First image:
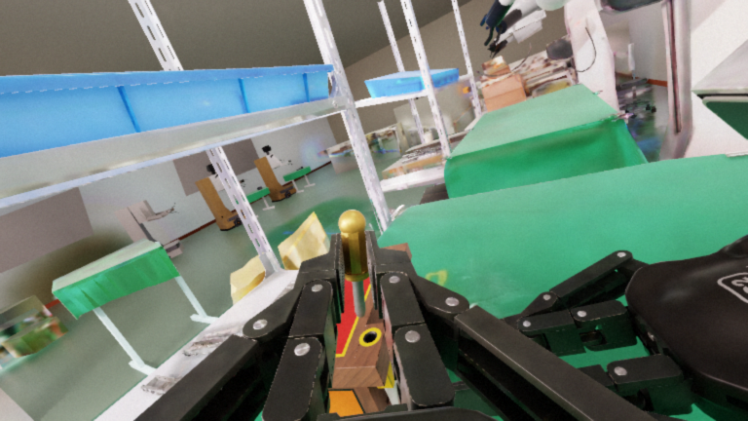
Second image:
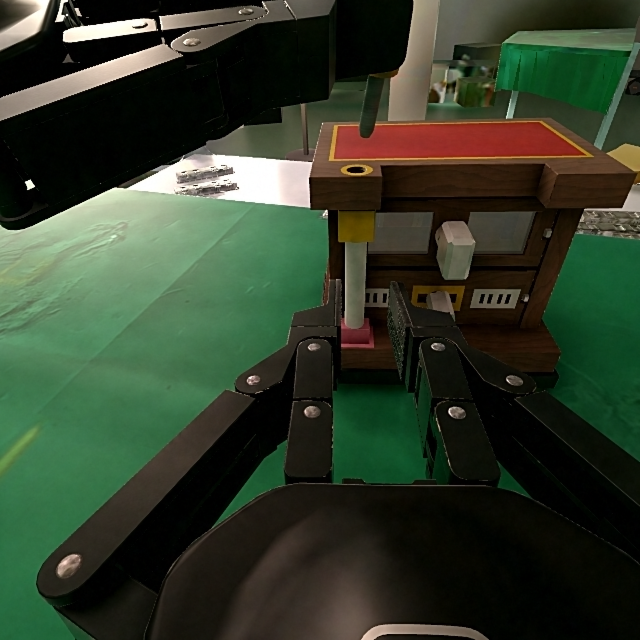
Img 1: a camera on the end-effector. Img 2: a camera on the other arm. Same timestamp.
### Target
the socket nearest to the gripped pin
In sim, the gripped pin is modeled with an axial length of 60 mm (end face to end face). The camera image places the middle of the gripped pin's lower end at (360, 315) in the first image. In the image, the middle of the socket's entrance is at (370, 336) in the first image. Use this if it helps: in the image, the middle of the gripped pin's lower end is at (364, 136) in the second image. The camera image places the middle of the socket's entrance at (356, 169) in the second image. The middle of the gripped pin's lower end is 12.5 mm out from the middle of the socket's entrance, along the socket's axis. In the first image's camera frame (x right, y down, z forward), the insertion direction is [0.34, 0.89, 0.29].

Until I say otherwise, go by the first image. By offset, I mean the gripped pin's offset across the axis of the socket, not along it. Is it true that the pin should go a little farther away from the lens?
No

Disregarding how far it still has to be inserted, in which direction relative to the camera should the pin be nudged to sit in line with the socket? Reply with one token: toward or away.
toward
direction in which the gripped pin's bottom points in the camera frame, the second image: [-0.10, 0.60, 0.80]
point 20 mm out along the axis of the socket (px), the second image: (357, 116)
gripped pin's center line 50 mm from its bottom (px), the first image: (352, 229)
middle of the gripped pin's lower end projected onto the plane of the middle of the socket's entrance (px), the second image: (363, 168)

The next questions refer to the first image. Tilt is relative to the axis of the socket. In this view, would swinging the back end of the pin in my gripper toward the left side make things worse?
No

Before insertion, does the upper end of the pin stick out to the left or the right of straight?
right

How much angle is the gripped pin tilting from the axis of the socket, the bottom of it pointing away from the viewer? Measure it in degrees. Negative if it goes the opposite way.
0
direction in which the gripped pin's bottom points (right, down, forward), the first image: [0.07, 0.97, 0.23]
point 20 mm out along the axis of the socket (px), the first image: (357, 308)
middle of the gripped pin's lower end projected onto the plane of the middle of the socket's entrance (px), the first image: (368, 332)
